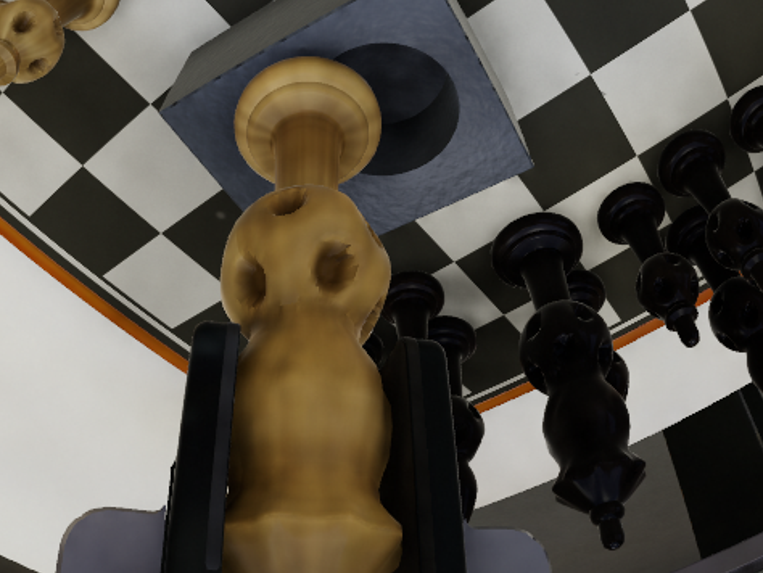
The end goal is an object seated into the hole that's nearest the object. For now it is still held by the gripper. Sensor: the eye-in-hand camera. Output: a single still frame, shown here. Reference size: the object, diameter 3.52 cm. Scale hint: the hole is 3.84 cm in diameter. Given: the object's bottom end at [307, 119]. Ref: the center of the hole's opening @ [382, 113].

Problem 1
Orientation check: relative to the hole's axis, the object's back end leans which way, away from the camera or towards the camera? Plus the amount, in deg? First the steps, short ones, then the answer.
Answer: Leading end at [307, 119]
50 mm back along its center line: [308, 262]
If it were straight, that would be at [287, 263]
The difference has a component of 1.7 px towards the camera
At about 4.0 px/mm, that's 1.7 / 4.0 = 0.4 mm
Its back end leans asin(0.4 / 50) = 0° that way
Answer: 0°
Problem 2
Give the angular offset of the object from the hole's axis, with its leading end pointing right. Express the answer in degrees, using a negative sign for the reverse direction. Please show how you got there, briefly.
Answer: Leading end at [307, 119]
50 mm back along its center line: [308, 262]
If it were straight, that would be at [287, 263]
The difference has a component of 21.0 px right
At about 5.58 px/mm, that's 21.0 / 5.58 = 3.8 mm
Its back end leans asin(3.8 / 50) = 4° that way, so its leading end points left
Answer: -4
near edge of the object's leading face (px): [308, 54]
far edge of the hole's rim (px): [377, 175]
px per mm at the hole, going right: 4.0
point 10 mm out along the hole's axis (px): [384, 134]
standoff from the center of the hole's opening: 4.7 mm
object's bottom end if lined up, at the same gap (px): [383, 123]
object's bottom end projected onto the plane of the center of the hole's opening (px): [309, 109]
